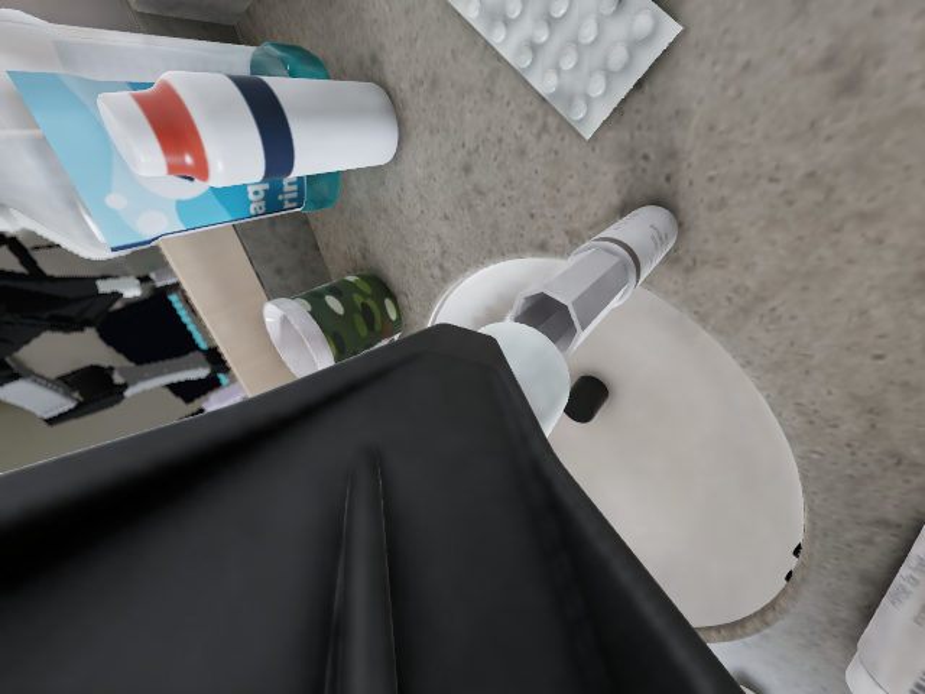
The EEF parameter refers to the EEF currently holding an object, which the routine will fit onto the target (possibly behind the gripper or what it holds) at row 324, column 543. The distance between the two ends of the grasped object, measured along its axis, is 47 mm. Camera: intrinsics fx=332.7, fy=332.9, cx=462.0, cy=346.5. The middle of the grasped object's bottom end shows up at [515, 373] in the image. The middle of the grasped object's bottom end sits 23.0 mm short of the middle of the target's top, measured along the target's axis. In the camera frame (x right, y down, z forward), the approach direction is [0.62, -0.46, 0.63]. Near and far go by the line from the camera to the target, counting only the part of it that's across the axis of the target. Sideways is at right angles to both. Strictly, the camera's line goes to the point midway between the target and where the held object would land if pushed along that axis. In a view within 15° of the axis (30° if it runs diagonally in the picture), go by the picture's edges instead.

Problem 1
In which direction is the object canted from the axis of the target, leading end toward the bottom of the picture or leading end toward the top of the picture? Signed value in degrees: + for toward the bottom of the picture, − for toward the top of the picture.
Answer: 0.0

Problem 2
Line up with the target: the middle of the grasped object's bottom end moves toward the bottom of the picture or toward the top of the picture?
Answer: up

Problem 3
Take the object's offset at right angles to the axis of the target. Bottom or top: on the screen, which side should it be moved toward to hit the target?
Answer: top

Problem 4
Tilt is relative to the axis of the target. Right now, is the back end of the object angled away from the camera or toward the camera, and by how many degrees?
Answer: Toward the camera, 12.3 degrees
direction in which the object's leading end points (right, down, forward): [0.53, -0.34, 0.78]
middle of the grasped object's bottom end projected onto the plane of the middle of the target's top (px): [554, 335]
